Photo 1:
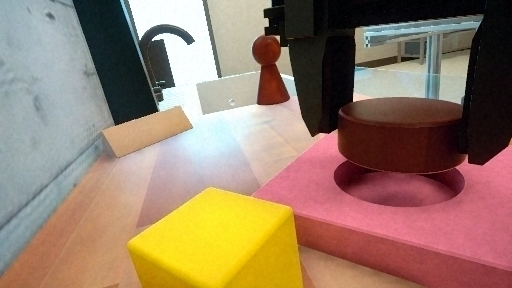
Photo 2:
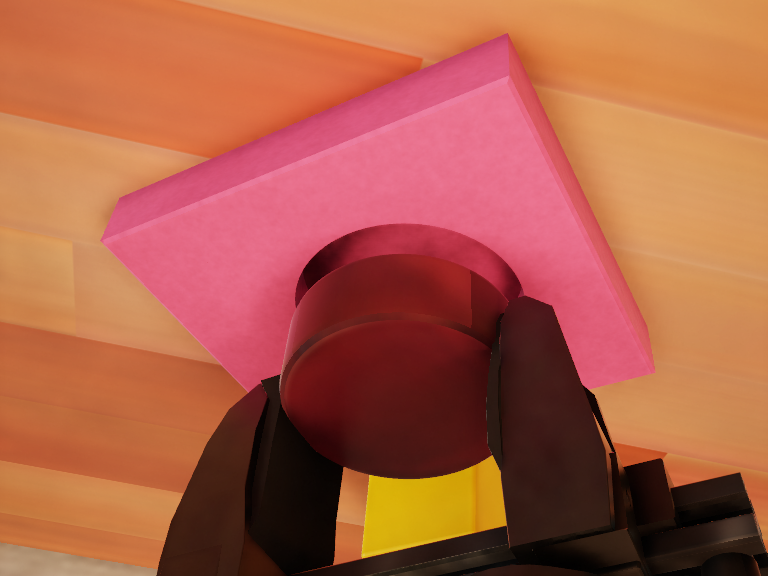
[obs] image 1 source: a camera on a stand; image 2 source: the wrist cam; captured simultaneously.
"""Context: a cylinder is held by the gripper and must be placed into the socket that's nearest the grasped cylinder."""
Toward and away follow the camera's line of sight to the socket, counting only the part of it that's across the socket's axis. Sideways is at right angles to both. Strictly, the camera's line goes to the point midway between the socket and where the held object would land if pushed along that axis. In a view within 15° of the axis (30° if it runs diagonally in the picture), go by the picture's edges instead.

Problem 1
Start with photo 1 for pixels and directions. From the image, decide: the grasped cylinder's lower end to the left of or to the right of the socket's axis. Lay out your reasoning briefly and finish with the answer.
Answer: Leading end at (396, 151), socket at (393, 174)
Gap along the axis ≈ 8.8 mm
Pushed straight in, it lands at (396, 172)
Its miss has a component of 2.8 px right
Scale that way ≈ 2.92 px/mm
Offset = 2.8 / 2.92 = 1.0 mm
So: Right

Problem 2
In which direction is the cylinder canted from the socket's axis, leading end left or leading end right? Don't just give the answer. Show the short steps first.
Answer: Leading end at (396, 151)
10 mm back along its center line: (398, 125)
If it were straight, that would be at (396, 125)
The difference has a component of 1.9 px right
At about 3.09 px/mm, that's 1.9 / 3.09 = 0.6 mm
Its back end leans asin(0.6 / 10) = 3° that way, so its leading end points left
So: Left

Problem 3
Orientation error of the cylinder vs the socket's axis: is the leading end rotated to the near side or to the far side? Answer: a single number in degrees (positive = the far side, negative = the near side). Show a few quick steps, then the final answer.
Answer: If it were straight, the cylinder would be seen about 67° from end-on
It's seen about 69° from end-on
Its back end leans 69 - 67 = 2° to the far side, so its leading end points to the near side
So: -2

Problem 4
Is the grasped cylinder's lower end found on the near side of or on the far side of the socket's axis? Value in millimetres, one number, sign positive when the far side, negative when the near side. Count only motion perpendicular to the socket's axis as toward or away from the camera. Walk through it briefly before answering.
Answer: Photo 1: leading end at (396, 151), socket at (393, 174)
Photo 2: leading end at (405, 338), socket at (409, 310)
Let g be the gap along the axis, d the offset away from photo 1's camera, and s the offset to the right in photo 1
s ≈ 1.0 mm
In photo 1 it looks 8.5 mm out along the axis: 0.89 g + 0.46 d = 8.5
In photo 2 it looks 5.2 mm out along the axis: 0.73 g - 0.51 d - 0.46 s = 5.2
Solving: g = 8.8 mm, d = 1.5 mm
So: 1.5
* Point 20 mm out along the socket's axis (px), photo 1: (393, 124)
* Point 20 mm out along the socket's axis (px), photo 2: (403, 393)
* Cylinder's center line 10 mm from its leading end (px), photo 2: (403, 378)
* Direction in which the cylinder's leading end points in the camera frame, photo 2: [0.05, -0.66, 0.75]
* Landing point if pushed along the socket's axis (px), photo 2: (408, 304)

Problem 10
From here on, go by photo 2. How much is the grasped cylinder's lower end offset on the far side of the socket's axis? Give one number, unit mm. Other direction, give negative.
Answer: -1.8

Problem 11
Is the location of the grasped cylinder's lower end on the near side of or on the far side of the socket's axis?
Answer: Near side

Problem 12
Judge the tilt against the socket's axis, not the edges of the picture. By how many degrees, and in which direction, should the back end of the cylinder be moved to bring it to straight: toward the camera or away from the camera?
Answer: 4°, away from the camera

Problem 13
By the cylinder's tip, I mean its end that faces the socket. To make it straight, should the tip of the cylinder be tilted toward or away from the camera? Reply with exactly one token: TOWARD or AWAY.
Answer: TOWARD
